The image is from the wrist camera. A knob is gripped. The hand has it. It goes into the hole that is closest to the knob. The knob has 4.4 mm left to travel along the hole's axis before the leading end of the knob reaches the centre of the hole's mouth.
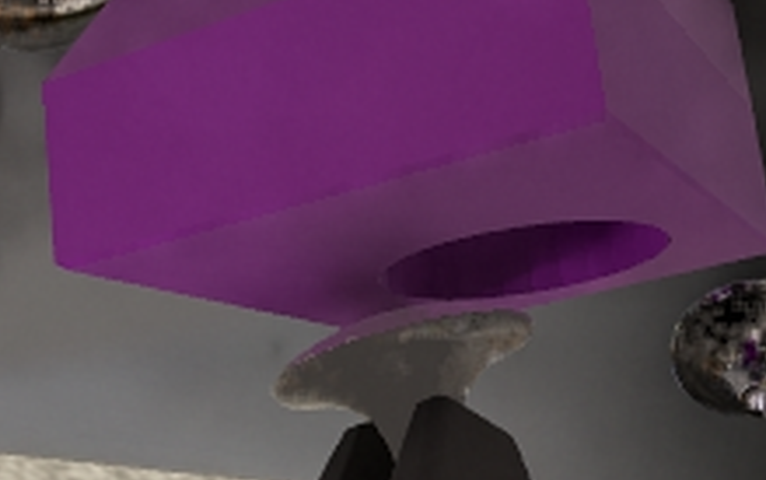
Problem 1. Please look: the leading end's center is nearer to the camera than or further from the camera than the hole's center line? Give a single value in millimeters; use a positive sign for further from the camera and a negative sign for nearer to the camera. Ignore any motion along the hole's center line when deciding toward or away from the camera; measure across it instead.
-1.4
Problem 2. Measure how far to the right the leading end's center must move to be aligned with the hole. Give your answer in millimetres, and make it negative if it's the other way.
15.6
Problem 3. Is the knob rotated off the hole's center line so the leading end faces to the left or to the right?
Left
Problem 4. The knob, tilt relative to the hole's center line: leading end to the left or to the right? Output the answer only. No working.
Left
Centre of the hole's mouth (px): [525, 263]
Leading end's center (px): [395, 317]
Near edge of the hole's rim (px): [528, 225]
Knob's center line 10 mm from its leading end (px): [417, 401]
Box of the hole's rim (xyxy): [380, 220, 669, 299]
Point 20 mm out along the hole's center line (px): [550, 434]
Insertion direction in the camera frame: [-0.14, -0.97, 0.21]
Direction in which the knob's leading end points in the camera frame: [-0.27, -0.94, 0.22]
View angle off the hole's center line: 77°
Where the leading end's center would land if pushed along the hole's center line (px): [390, 279]
